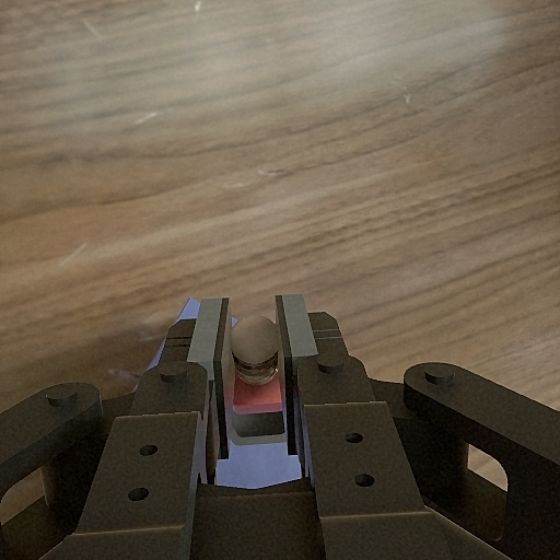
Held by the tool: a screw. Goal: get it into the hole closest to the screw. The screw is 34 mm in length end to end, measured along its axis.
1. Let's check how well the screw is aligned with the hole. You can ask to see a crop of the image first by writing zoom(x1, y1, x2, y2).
zoom(150, 280, 330, 460)
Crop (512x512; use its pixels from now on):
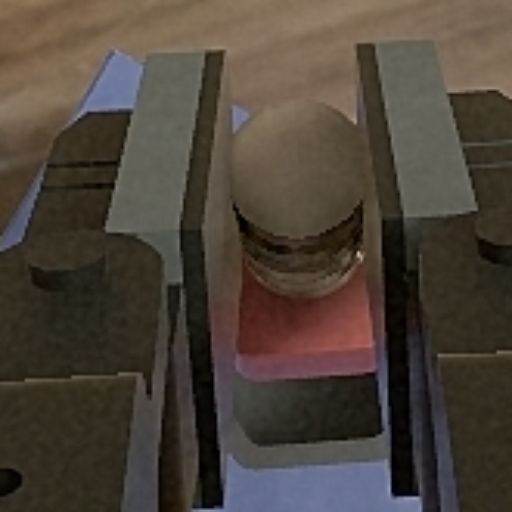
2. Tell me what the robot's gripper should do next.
Move the screw 1.9 mm toward the bottom of the picture. Then push it straight in.
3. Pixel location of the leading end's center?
(305, 269)
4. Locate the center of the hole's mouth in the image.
(310, 334)
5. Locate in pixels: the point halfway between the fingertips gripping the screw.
(297, 183)
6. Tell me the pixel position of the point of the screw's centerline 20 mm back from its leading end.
(300, 211)
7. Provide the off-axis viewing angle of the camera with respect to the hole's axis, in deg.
14
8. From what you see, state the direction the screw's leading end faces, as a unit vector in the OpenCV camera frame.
[-0.01, 0.40, 0.92]
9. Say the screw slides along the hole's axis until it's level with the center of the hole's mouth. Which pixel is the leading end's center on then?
(311, 317)
